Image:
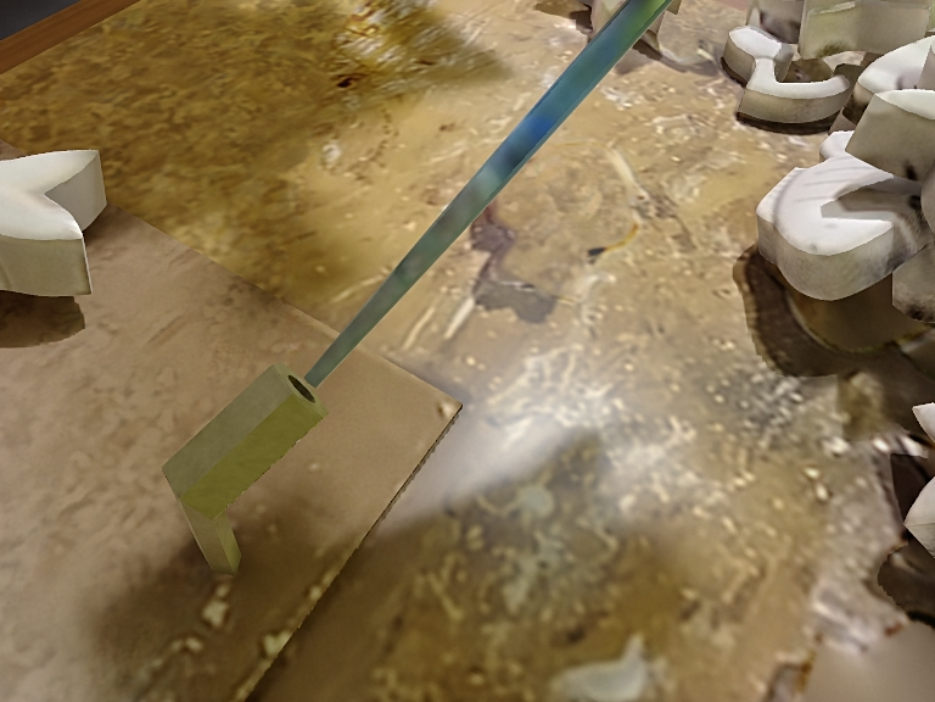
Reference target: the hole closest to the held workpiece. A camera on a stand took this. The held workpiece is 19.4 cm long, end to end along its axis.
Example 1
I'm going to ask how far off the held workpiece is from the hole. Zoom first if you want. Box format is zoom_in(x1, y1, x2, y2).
zoom_in(260, 260, 440, 440)
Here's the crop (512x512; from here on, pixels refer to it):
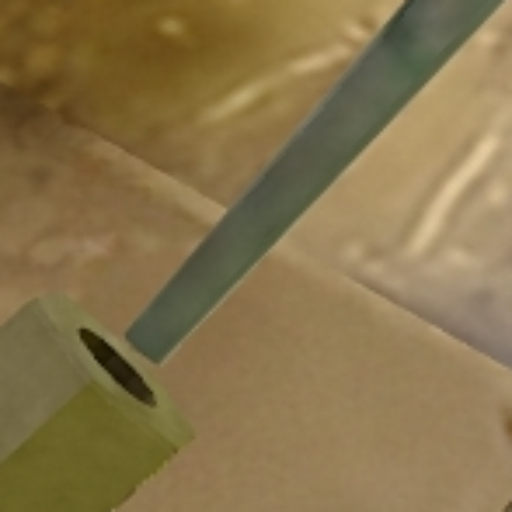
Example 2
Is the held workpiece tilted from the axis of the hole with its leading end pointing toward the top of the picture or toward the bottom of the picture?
Down
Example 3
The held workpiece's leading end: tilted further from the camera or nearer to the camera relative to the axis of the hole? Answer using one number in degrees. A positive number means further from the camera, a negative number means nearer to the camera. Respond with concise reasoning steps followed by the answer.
If it were straight, the held workpiece would be seen about 79° from end-on
It's seen about 78° from end-on
Its rear end leans 79 - 78 = 1° nearer to the camera, so its leading end points further from the camera
=> 1
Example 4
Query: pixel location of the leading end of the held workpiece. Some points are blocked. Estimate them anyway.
(142, 349)
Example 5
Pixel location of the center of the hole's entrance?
(118, 367)
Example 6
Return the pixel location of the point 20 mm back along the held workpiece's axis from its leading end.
(324, 143)
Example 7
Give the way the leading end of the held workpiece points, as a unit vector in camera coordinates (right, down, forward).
[-0.66, 0.75, 0.05]
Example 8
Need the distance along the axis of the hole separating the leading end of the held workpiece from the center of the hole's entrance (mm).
2.5
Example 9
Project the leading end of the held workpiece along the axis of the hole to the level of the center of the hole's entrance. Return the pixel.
(117, 372)
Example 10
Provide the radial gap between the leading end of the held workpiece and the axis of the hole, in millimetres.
1.6
